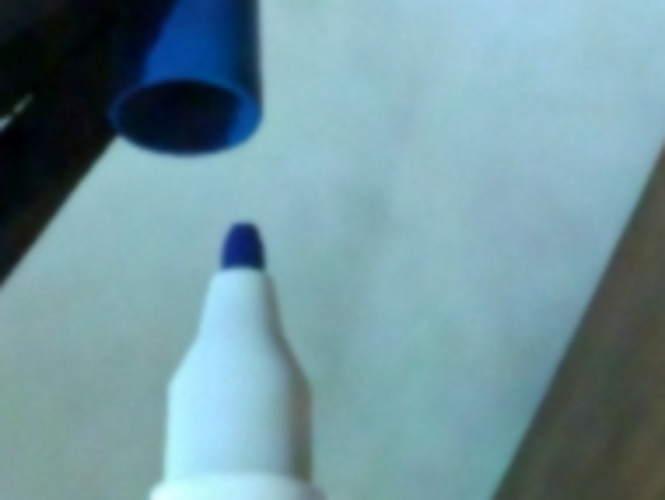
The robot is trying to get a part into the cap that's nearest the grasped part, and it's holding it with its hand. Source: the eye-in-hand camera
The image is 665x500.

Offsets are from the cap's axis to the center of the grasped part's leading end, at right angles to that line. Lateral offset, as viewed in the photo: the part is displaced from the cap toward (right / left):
Right

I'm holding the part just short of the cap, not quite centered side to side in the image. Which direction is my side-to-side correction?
Leftward.

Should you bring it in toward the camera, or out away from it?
Out away from it

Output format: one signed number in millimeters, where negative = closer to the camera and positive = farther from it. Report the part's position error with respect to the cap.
-2
